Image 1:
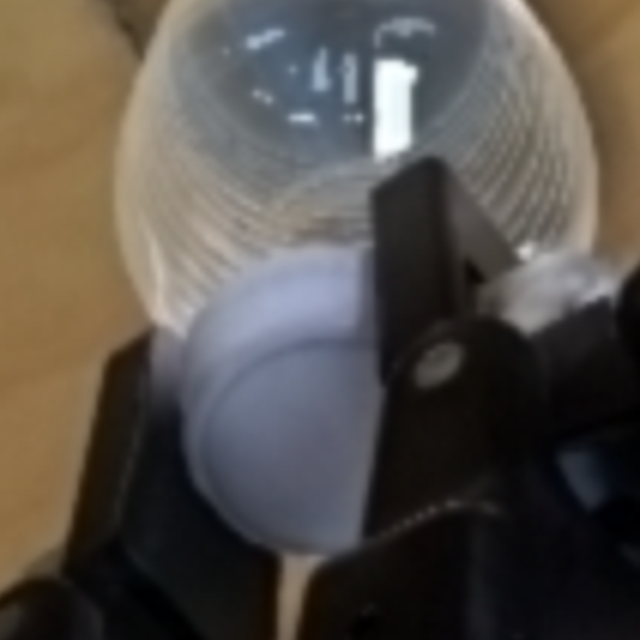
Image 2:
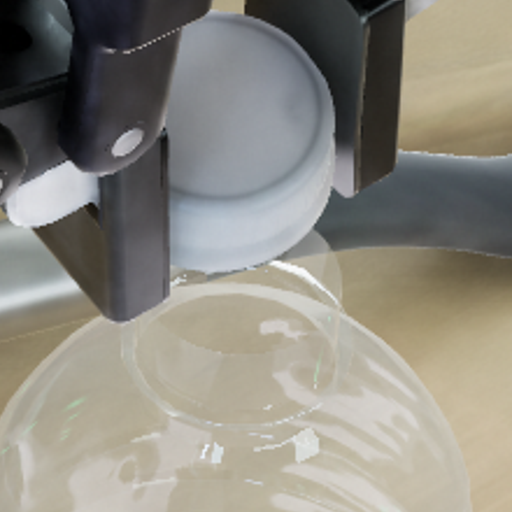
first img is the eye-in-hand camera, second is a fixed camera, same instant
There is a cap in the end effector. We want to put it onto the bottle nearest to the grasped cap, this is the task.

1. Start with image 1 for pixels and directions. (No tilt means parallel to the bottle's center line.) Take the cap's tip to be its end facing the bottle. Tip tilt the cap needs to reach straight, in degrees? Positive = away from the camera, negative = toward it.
+14°
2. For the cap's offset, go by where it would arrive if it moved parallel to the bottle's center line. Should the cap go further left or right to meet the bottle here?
right
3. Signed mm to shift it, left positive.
-4 mm
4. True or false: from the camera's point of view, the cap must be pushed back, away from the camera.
True
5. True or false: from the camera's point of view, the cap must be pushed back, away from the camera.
True
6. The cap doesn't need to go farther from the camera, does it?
Yes, it does.
